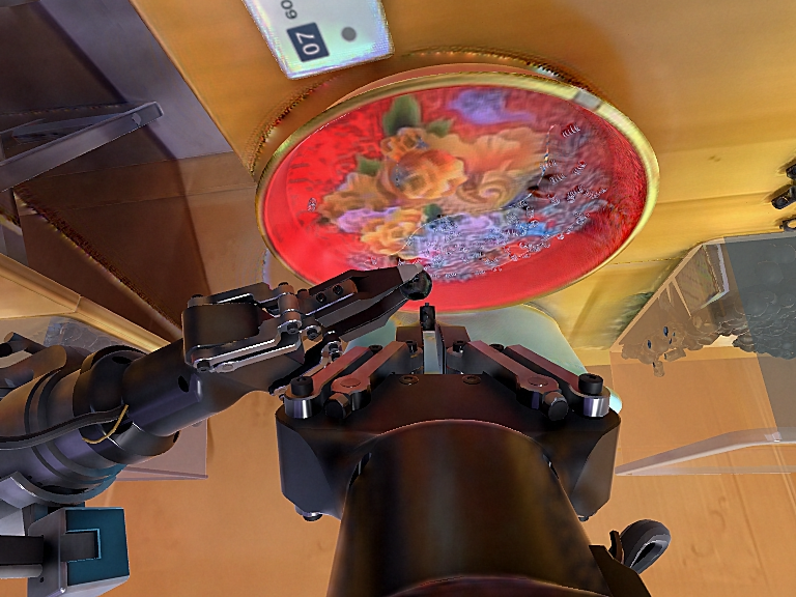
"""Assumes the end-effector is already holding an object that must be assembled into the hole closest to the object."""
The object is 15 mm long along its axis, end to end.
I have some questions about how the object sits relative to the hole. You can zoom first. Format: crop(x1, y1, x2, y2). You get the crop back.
crop(380, 260, 490, 370)
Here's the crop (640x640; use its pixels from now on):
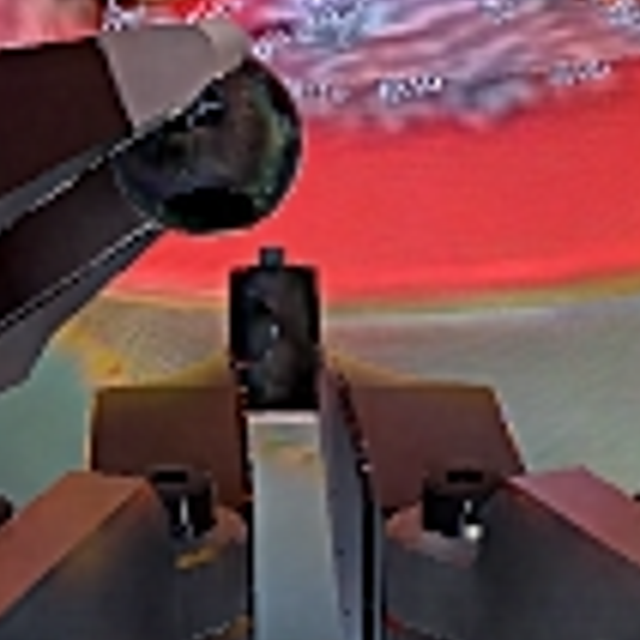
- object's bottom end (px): (272, 247)
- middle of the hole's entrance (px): (208, 209)
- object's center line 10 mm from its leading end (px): (274, 358)
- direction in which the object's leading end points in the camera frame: [-0.01, -0.99, 0.16]
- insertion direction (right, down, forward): [0.00, -0.90, 0.43]
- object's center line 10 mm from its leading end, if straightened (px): (276, 350)
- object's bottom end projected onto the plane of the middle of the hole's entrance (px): (270, 196)
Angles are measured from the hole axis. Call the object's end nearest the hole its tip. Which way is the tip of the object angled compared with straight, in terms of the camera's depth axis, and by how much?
Toward the camera, 16°
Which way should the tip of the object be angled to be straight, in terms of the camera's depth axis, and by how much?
Away from the camera, 16°
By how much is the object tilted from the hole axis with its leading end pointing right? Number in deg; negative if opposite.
1
